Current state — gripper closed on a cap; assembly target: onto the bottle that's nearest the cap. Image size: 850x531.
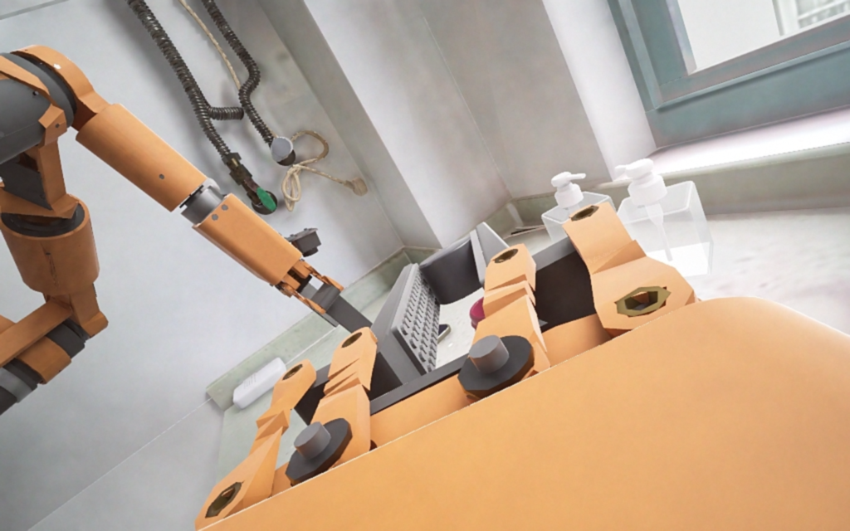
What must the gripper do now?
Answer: Swing the cap's rear end 11 deg towards the camera, pivoting on its leading end. Move the cap 0.59 cm right and 0.70 cm away from the camera. Then guide it straight on.
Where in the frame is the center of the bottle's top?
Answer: (490, 303)
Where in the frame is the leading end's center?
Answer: (466, 288)
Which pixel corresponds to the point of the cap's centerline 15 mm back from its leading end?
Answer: (448, 258)
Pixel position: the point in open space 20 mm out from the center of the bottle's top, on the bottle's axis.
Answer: (470, 266)
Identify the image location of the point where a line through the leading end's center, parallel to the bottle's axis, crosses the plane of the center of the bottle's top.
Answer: (482, 316)
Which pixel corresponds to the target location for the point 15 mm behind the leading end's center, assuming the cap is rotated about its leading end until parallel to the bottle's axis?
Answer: (449, 259)
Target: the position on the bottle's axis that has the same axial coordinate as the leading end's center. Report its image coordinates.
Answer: (475, 276)
